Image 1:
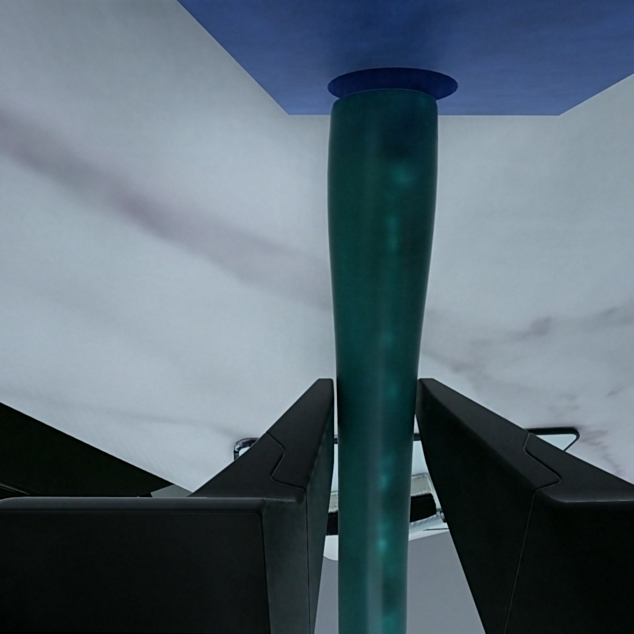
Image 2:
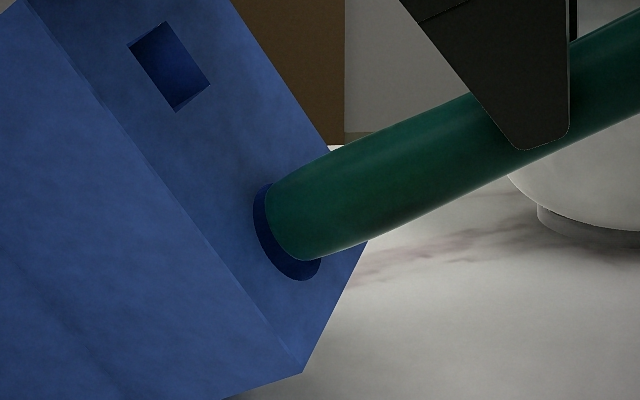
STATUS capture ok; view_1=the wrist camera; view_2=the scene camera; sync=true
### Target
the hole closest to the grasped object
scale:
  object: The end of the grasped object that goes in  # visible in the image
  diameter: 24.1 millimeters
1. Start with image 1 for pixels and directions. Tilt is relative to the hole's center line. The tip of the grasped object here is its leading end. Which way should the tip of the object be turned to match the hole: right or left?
Right

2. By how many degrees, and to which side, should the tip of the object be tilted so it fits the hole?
3° to the right

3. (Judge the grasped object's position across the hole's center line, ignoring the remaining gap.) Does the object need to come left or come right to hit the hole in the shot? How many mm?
Right, 2 mm

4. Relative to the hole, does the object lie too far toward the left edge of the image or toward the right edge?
It lies too far toward the left edge.

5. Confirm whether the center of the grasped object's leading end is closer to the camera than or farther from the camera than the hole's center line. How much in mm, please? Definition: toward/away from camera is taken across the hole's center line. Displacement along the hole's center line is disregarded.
2 mm closer

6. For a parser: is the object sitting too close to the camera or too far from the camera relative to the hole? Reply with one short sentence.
It is too close to the camera.

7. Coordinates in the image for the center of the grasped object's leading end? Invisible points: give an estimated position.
[383, 100]

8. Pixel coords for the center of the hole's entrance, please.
[391, 89]

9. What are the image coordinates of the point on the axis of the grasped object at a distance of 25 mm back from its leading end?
[380, 222]

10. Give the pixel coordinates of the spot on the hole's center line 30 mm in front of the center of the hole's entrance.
[380, 232]

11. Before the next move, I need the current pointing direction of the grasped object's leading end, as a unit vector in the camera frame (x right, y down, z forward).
[-0.02, -0.97, -0.25]

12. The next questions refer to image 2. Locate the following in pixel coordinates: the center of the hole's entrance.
[288, 231]

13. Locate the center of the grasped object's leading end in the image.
[289, 223]

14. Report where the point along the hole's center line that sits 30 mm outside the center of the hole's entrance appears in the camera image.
[381, 188]

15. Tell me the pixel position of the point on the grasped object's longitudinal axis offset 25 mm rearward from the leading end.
[368, 184]

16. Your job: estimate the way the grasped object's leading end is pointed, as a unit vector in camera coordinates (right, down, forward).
[-0.79, 0.39, 0.47]

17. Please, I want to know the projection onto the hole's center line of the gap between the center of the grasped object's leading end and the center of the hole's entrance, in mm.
3

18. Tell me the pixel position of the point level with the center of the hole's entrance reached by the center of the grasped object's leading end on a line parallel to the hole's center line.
[281, 226]

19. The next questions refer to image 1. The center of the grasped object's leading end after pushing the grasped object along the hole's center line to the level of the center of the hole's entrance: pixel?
[384, 86]
